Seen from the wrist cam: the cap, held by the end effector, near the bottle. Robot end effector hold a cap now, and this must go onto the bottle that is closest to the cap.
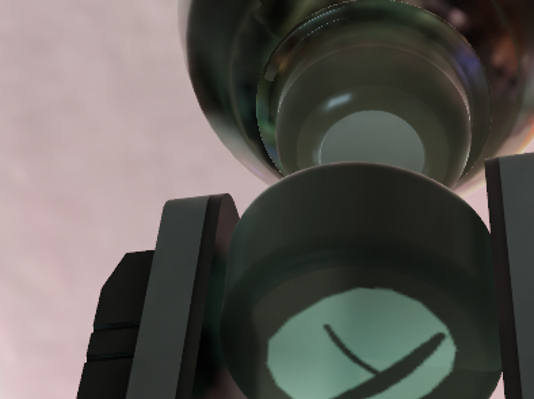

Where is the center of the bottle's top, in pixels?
(371, 157)
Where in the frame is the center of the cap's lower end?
(365, 260)
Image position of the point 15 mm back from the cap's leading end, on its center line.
(359, 356)
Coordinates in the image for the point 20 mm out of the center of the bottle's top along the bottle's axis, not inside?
(365, 231)
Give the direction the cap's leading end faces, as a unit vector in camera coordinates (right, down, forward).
[0.05, -0.53, 0.85]
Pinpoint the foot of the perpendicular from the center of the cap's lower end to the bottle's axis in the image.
(361, 288)
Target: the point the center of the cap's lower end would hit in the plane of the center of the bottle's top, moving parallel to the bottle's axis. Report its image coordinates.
(375, 132)
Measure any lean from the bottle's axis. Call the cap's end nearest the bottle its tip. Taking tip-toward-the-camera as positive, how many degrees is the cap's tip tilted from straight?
10 degrees
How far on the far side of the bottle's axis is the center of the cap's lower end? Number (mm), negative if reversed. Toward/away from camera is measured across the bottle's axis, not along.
-3.6
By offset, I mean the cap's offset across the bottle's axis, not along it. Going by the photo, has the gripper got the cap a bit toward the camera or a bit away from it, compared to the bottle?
A bit toward the camera, 3.6 mm.
